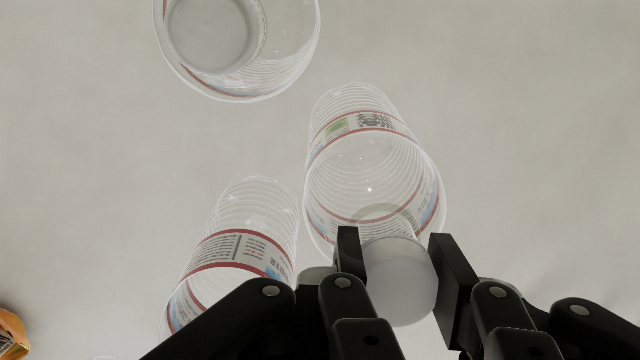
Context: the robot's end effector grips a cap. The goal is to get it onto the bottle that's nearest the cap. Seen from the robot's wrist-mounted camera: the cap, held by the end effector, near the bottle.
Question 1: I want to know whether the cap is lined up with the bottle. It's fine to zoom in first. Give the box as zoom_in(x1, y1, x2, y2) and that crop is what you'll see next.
zoom_in(300, 180, 450, 330)
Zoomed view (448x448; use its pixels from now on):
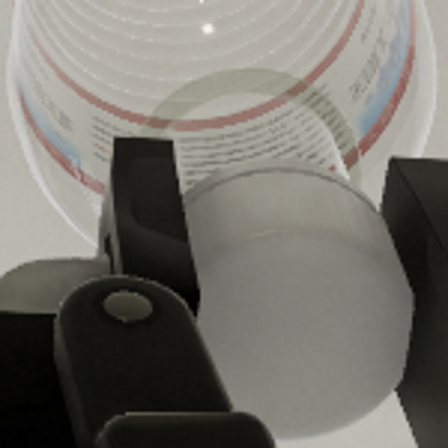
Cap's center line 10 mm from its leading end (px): (283, 315)
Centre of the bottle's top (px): (245, 178)
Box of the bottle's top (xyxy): [128, 71, 360, 279]
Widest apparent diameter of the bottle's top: 235 px
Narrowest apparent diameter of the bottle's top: 205 px
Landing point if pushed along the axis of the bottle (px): (249, 190)
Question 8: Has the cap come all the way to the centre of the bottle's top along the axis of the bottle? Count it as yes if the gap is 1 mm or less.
No
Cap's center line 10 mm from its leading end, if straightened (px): (283, 317)
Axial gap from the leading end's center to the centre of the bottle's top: 18.7 mm
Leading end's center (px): (270, 268)
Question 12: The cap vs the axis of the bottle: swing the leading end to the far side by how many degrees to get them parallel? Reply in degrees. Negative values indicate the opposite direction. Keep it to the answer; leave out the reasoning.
-1
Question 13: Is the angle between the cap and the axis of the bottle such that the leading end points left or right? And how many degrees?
0°
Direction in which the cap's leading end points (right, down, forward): [-0.01, -0.34, 0.94]
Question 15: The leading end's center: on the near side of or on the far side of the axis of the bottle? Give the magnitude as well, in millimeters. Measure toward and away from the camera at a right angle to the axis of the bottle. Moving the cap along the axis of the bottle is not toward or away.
1.8 mm to the far side
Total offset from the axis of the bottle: 1.8 mm
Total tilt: 1°
